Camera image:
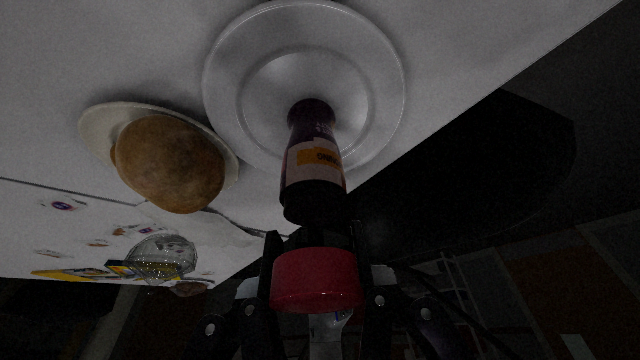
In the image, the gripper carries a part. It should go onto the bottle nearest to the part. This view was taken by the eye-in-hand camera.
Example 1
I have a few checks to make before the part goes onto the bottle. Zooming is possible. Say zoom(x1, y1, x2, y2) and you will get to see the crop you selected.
zoom(210, 170, 400, 360)
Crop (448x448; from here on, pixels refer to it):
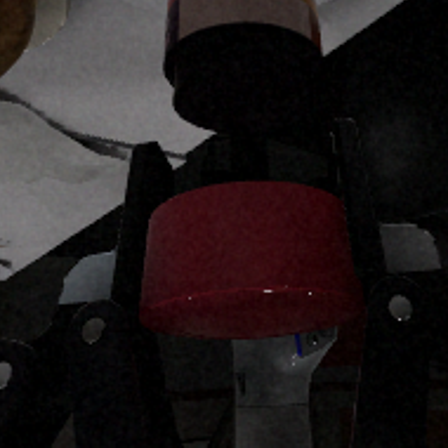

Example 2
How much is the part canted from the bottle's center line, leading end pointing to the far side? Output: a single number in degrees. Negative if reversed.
5

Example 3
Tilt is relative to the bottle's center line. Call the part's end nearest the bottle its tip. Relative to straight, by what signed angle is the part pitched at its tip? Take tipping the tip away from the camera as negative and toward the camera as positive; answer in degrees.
-5°
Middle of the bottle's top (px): (244, 104)
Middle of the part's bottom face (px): (249, 221)
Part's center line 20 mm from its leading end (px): (252, 313)
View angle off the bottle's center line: 63°
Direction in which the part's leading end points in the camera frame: [-0.05, -0.74, 0.67]
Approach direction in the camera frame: [-0.04, -0.80, 0.60]
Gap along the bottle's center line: 33.0 mm
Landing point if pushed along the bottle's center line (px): (246, 104)
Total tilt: 5°
